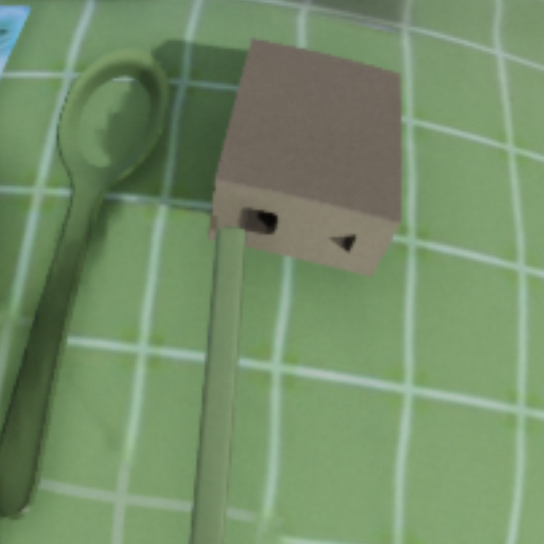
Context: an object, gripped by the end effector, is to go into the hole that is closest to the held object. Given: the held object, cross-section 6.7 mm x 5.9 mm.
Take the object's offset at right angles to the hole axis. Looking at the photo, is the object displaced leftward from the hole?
Yes

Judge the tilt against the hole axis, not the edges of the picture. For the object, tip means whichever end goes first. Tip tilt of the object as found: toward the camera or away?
As found, the tip is tilted 4° away from the camera.

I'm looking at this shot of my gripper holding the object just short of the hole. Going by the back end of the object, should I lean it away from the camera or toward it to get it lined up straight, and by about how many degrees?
Away from the camera, 4°

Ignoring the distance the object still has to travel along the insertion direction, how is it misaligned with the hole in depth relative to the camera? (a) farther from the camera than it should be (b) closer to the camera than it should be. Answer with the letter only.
b

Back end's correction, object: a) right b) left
b

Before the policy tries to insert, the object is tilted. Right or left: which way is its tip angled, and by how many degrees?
Left, 6 degrees
